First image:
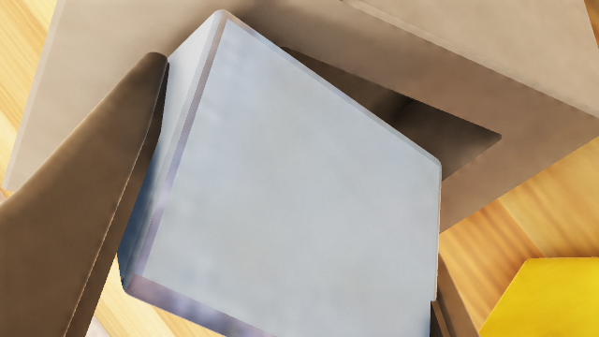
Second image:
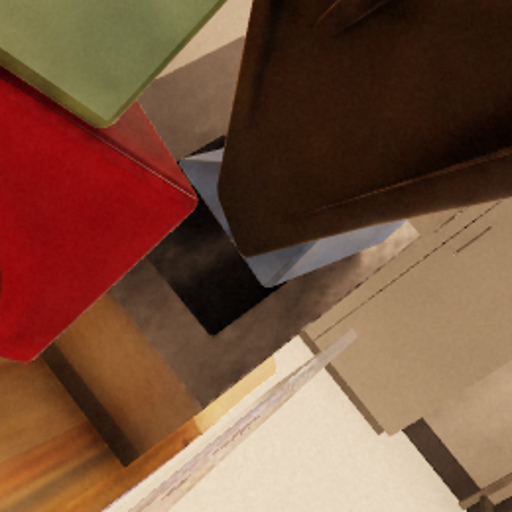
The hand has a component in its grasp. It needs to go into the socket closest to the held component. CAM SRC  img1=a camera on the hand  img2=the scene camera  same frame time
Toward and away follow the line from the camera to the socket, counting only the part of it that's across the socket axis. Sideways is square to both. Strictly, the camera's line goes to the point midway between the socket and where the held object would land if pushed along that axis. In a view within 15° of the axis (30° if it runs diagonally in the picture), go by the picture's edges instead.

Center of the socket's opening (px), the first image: x=332, y=158
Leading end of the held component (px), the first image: x=264, y=138
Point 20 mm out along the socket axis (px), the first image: x=331, y=308
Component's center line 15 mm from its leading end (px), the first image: x=233, y=255
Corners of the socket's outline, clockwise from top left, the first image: x=279, y=44, x=505, y=136, x=367, y=234, x=179, y=178
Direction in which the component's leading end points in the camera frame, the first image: [0.18, -0.82, 0.55]
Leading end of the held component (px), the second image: x=280, y=206
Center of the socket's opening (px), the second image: x=219, y=229
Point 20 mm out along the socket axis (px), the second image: x=269, y=162
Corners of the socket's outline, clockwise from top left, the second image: x=103, y=203, x=225, y=133, x=327, y=252, x=211, y=338
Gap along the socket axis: 3 mm
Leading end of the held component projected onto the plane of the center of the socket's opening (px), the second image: x=272, y=215
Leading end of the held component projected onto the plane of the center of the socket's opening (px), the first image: x=265, y=117

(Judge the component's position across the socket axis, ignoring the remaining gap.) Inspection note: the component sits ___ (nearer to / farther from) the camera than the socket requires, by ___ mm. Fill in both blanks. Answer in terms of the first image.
Nearer to, 8 mm

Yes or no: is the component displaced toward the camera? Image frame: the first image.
Yes

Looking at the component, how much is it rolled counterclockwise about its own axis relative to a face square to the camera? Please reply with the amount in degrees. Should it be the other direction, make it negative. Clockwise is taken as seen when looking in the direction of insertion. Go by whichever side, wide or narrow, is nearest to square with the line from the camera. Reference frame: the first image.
-27.5

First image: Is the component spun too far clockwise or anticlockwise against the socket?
clockwise

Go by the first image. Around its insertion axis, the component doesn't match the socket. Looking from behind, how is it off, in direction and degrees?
Clockwise by 10.2°

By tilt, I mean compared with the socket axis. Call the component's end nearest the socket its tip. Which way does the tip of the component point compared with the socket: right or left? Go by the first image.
Right

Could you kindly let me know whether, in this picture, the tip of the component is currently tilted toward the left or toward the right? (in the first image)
The tip is tilted toward the right.

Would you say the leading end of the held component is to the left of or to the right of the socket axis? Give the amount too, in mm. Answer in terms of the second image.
Right, 6 mm

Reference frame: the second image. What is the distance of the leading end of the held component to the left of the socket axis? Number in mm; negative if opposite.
-6
